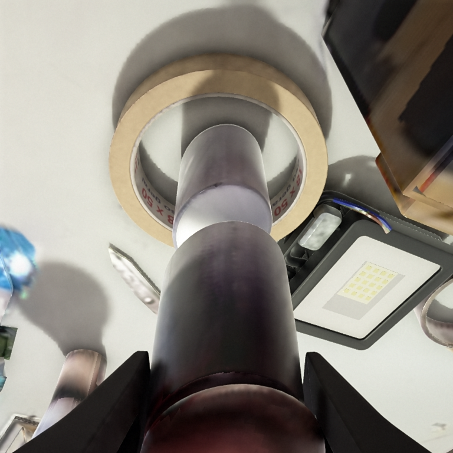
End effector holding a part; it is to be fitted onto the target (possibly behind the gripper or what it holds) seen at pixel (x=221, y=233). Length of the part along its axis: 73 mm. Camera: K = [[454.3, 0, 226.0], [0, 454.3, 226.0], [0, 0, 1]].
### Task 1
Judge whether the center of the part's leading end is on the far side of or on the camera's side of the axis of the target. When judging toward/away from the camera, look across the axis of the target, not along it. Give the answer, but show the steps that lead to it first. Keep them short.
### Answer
Leading end at [223, 286], target at [221, 233]
Gap along the axis ≈ 36.7 mm
Pushed straight on, it lands at [221, 217]
Its miss has a component of 16.5 px towards the camera
Scale that way ≈ 1.94 px/mm
Offset = 16.5 / 1.94 = 8.5 mm
So: camera's side
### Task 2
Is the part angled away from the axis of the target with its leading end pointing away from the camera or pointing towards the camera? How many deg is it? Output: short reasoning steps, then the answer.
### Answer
If it were straight, the part would be seen about 47° from end-on
It's seen about 35° from end-on
Its tail end leans 47 - 35 = 12° towards the camera, so its leading end points away from the camera
So: away, 12°
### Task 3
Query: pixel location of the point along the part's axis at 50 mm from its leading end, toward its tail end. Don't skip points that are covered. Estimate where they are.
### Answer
[223, 411]
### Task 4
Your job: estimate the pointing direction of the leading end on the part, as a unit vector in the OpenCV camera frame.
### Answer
[-0.01, -0.45, 0.89]
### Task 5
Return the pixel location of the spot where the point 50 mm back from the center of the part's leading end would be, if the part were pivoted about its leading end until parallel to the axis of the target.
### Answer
[226, 438]
